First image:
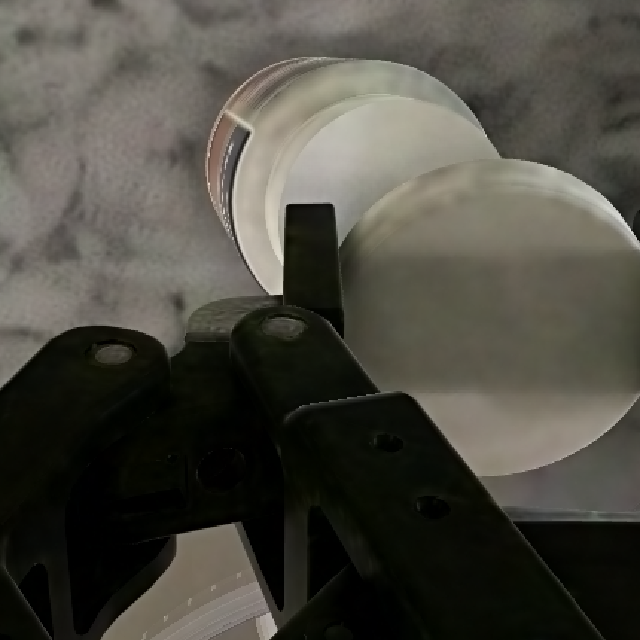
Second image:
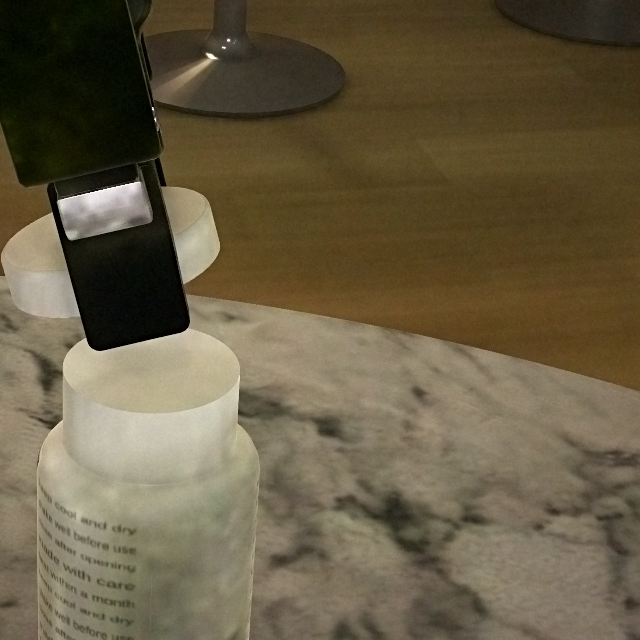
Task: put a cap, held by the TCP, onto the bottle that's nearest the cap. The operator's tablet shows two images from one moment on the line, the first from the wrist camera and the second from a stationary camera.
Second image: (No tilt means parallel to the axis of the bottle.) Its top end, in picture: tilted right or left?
left
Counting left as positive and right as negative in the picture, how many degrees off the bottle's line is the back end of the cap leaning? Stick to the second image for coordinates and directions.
16°
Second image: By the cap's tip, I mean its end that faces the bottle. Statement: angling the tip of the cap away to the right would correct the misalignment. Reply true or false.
false
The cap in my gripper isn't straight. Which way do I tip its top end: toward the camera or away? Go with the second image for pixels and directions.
Toward the camera.
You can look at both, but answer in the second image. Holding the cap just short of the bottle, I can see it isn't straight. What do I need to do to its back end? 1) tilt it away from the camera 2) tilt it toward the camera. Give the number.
2
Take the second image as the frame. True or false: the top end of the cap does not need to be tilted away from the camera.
True
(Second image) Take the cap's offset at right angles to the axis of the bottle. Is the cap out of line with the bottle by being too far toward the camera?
Yes
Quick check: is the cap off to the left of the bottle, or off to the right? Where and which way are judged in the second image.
It's off to the left.
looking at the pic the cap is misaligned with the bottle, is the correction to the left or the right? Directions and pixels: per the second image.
to the right
